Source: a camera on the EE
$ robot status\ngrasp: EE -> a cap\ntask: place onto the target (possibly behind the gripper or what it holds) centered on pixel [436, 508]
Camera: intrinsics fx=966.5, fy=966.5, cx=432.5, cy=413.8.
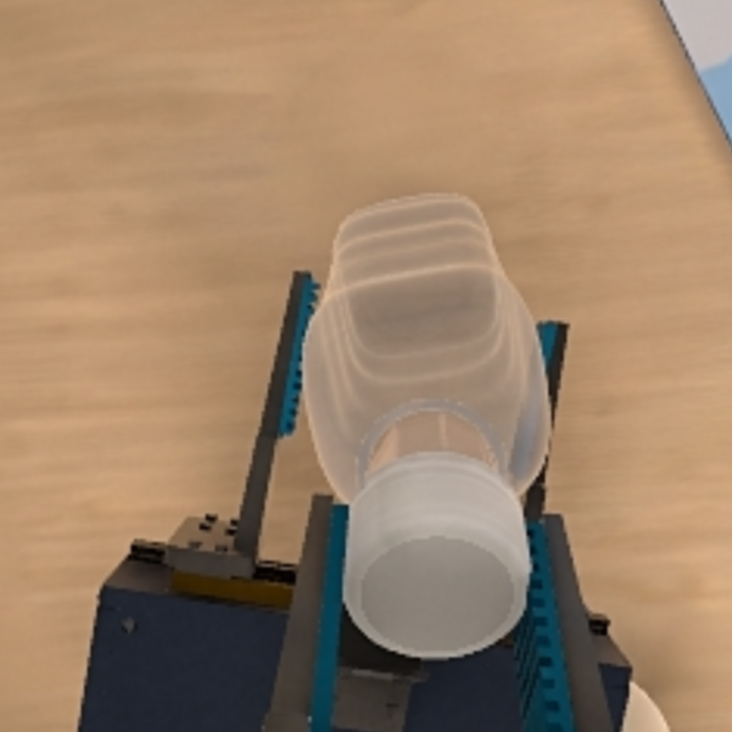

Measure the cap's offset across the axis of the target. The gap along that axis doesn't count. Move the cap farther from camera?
Yes
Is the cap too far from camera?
No
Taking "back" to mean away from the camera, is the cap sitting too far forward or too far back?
too far forward
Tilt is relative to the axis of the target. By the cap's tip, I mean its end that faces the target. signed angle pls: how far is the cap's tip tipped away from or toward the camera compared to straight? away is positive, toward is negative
-11°
